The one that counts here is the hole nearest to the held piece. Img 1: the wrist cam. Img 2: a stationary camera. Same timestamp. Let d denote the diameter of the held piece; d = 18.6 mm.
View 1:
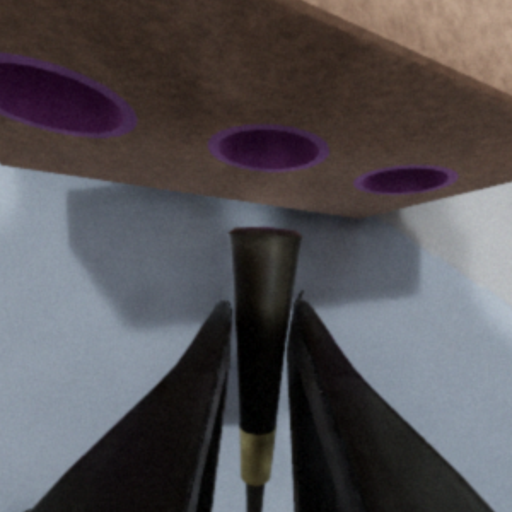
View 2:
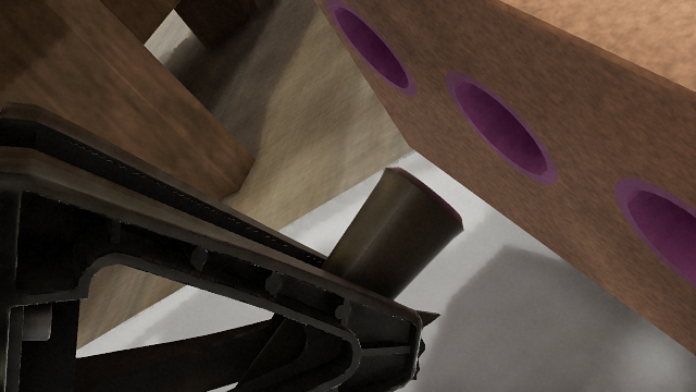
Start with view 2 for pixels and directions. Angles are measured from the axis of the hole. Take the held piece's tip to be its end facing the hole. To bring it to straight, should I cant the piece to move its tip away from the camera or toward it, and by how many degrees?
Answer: Tip away from the camera, 4°
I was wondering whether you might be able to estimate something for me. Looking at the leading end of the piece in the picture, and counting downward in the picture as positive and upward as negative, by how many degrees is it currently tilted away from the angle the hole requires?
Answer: -7°
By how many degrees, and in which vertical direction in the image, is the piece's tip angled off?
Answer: 7° up
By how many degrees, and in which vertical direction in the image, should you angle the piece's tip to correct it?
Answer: 7° down
